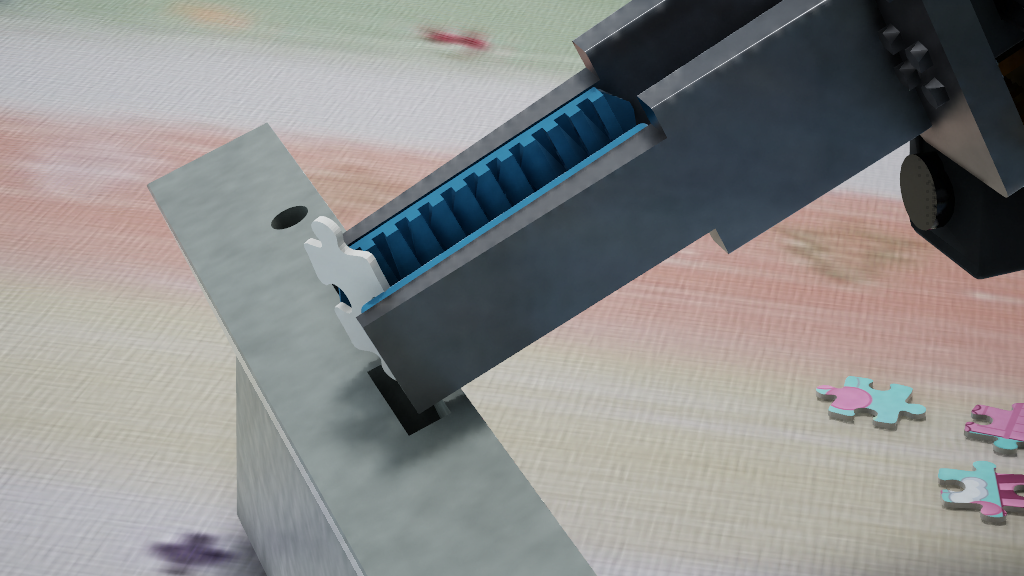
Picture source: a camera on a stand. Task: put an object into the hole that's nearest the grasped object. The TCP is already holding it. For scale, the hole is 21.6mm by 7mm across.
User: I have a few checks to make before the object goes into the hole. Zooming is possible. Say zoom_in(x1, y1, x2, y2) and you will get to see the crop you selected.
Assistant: zoom_in(110, 120, 510, 520)
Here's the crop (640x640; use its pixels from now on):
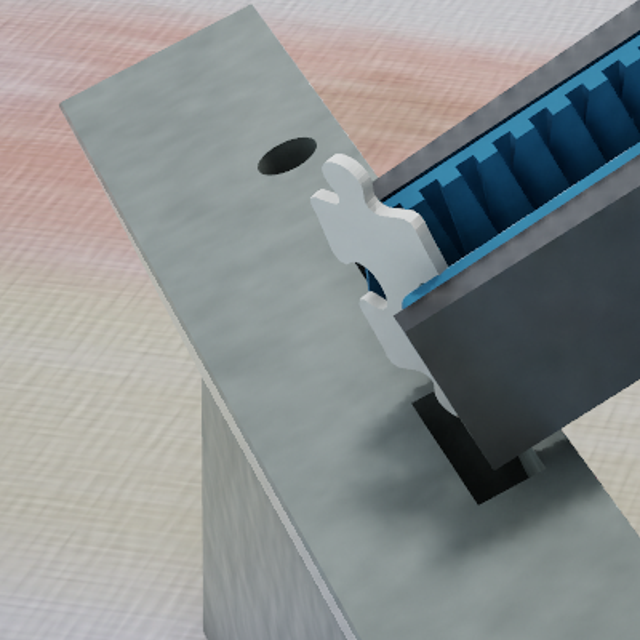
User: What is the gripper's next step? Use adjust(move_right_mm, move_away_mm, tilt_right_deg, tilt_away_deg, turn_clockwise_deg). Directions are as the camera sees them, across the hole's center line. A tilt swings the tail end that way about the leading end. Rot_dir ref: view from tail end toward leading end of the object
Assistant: adjust(-0.1, -0.4, 0, 0, 25)
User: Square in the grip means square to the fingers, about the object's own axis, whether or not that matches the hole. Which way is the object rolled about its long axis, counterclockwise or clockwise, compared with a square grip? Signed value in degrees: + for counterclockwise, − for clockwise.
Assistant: 25
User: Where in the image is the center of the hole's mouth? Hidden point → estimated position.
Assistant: (477, 435)
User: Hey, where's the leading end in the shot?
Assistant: (468, 415)
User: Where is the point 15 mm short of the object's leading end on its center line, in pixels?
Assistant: (404, 286)
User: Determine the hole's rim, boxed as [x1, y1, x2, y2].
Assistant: [411, 368, 546, 505]
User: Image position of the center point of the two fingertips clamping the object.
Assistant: (416, 333)
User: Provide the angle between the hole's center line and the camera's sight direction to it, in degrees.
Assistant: 59
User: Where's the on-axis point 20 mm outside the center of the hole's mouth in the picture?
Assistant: (393, 262)
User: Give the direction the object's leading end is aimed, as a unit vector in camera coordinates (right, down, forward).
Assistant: [0.36, 0.79, 0.50]
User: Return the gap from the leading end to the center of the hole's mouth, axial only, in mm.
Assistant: 2.1
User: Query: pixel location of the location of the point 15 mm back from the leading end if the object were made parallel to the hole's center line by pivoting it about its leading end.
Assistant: (405, 286)
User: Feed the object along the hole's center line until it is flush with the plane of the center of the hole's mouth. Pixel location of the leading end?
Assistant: (476, 432)
